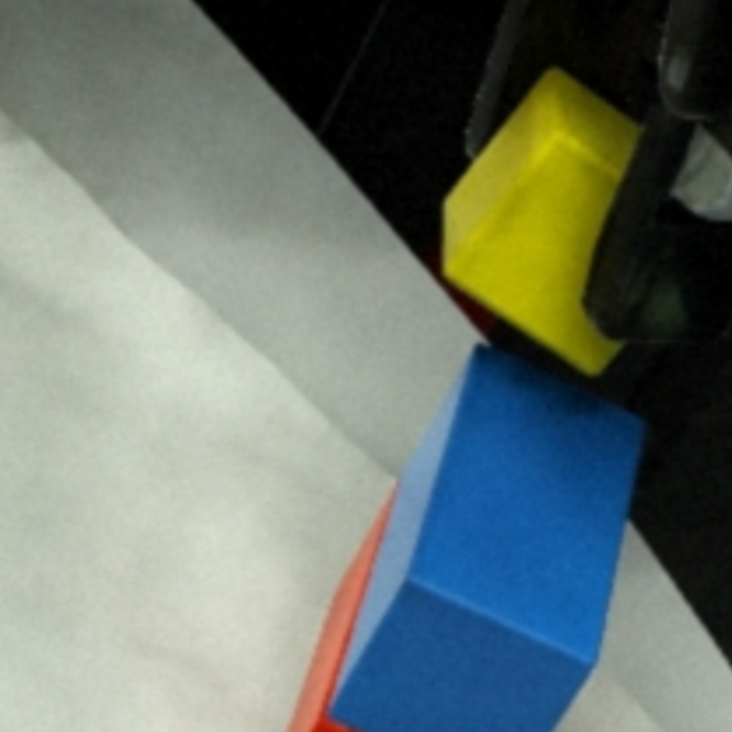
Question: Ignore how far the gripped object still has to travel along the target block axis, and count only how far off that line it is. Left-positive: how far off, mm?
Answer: 16.9 mm
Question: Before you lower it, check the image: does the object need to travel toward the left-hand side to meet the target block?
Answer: No
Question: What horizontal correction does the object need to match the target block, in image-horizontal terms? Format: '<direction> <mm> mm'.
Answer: right 16.9 mm
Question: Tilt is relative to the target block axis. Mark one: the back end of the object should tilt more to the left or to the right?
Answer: left
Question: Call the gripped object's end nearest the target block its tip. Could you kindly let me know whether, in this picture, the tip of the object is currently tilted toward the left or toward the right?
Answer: The tip is tilted toward the left.
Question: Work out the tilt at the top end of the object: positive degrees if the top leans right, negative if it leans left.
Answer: +9°
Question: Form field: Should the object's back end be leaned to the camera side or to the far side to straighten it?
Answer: The back end should be leaned 15° to the camera side.
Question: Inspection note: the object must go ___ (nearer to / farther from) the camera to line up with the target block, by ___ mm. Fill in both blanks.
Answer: Nearer to, 30.4 mm
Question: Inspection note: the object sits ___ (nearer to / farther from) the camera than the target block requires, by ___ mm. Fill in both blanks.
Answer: Farther from, 30.4 mm
